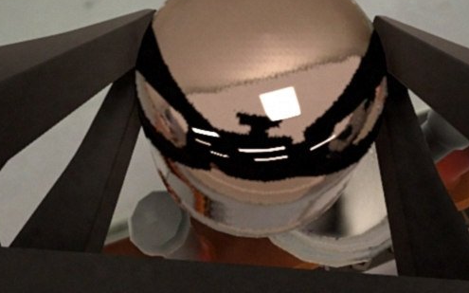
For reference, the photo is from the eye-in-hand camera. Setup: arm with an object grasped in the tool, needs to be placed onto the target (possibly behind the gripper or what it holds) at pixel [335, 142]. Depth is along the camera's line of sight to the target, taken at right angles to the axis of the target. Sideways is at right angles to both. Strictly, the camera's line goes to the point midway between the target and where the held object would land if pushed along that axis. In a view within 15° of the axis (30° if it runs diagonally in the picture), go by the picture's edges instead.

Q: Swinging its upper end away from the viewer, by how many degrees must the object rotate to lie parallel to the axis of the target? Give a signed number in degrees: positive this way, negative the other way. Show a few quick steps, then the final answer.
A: Lower end at x=256, y=118
30 mm back along its center line: x=263, y=66
If it were straight, that would be at x=261, y=68
The difference has a component of 2.8 px away from the viewer
At about 4.35 px/mm, that's 2.8 / 4.35 = 0.6 mm
Its upper end leans asin(0.6 / 30) = 1° that way, so its lower end points toward the viewer
=> -1
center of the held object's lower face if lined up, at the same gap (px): x=338, y=137
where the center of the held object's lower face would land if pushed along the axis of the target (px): x=255, y=123
